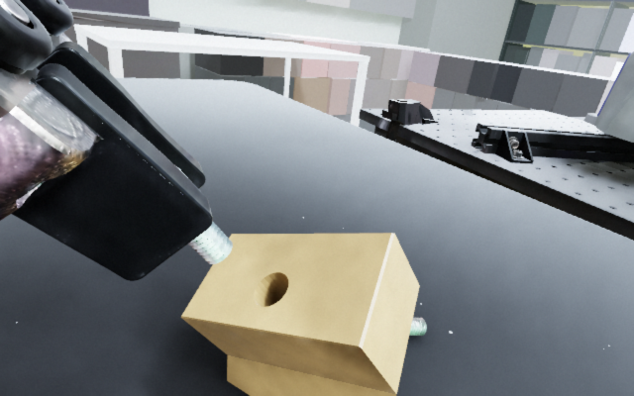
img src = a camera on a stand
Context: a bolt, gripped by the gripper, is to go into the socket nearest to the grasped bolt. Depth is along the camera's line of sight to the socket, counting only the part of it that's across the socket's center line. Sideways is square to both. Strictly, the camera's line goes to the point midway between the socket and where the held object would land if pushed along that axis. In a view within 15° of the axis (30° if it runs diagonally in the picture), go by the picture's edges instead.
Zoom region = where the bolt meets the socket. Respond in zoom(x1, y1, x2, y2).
zoom(200, 200, 350, 350)
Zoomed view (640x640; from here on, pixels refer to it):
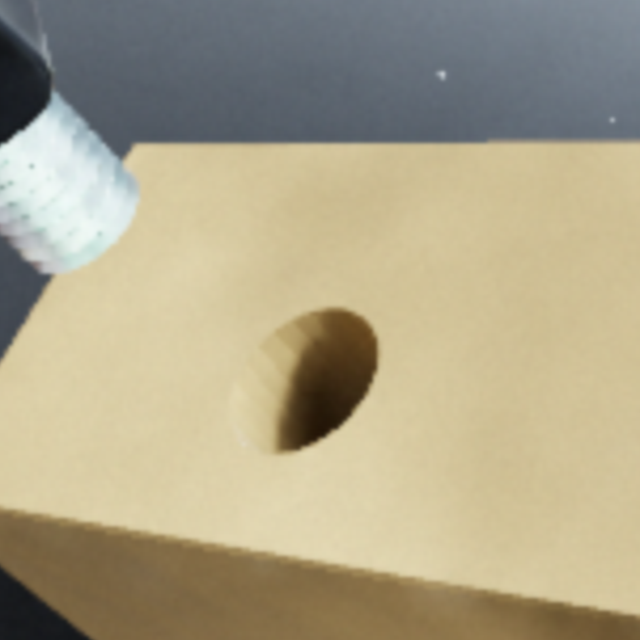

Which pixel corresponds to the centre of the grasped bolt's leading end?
(82, 219)

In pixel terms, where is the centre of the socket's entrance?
(303, 378)

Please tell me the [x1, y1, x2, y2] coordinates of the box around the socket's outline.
[229, 308, 379, 454]

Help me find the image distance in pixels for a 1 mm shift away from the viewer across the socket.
10.2

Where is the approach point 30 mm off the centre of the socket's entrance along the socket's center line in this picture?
(37, 81)

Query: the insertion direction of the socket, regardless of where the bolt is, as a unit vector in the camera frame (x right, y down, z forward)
[0.42, 0.69, 0.59]

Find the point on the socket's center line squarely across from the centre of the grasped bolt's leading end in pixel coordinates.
(118, 172)

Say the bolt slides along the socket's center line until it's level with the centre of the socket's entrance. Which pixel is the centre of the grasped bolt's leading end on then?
(275, 423)

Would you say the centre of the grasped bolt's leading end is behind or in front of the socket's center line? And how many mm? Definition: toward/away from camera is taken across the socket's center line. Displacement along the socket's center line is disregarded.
1 mm in front

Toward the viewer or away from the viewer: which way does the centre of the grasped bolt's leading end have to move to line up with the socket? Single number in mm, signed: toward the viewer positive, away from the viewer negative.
-1
